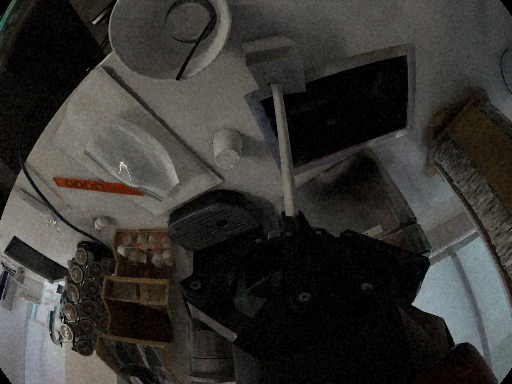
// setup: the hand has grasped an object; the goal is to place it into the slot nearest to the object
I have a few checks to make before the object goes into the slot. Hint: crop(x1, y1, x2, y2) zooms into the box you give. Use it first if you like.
crop(230, 40, 330, 140)
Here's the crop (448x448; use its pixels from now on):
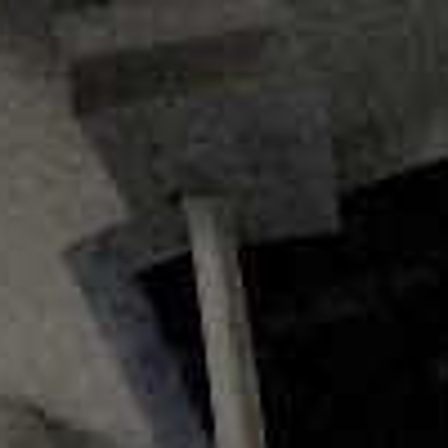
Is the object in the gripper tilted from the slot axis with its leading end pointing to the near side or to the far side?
far side
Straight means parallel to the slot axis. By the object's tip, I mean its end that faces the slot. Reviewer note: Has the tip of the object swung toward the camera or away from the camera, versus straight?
The tip has swung 20° away from the camera.
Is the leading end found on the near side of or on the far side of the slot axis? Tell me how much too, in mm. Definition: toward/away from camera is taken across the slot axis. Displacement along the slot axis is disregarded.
Can't tell exactly from this view: probably between 7 mm to the near side and 4 mm to the far side. A closer look or another angle would help.
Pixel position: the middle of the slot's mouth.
(180, 198)
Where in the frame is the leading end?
(206, 197)
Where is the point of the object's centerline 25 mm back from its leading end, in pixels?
(217, 267)
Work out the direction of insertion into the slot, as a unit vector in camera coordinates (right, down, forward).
[-0.07, -1.00, 0.01]
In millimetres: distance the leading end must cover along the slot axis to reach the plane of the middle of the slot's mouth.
2 mm
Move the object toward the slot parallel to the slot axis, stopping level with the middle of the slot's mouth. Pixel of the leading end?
(205, 189)
